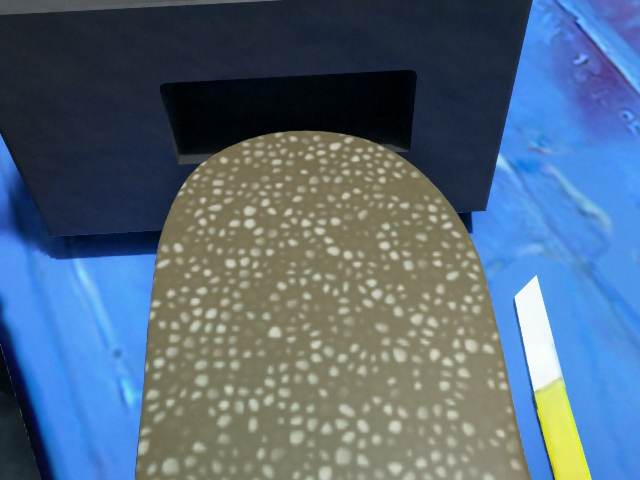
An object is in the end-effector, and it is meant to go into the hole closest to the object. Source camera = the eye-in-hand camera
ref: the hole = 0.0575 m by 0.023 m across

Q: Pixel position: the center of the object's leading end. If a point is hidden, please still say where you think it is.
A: [310, 155]
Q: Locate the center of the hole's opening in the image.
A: [291, 119]
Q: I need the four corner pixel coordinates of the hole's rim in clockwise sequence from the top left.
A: [157, 83], [417, 69], [409, 151], [177, 164]
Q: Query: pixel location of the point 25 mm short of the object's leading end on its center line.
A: [306, 235]
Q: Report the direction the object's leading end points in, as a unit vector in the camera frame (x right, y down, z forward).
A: [0.02, -0.79, 0.62]
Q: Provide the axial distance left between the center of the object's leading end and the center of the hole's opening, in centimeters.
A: 0.11
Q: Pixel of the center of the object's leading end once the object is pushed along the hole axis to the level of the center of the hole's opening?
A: [309, 152]
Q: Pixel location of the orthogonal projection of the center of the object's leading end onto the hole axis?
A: [291, 122]
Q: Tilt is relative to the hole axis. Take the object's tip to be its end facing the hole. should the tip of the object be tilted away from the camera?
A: yes
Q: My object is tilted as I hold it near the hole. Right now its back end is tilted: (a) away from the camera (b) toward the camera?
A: a
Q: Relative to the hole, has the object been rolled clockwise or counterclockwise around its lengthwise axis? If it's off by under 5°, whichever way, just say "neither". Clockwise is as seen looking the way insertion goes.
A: neither
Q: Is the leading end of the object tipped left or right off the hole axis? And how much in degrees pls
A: 4° right
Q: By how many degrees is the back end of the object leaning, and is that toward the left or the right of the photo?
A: 4°, toward the left.
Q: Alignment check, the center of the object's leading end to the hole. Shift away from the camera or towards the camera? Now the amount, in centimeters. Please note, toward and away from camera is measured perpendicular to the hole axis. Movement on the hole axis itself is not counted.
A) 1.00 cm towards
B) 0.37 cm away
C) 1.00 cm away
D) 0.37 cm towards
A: A
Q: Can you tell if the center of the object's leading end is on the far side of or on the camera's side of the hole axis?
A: Far side
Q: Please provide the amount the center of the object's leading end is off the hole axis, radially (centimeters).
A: 1.08
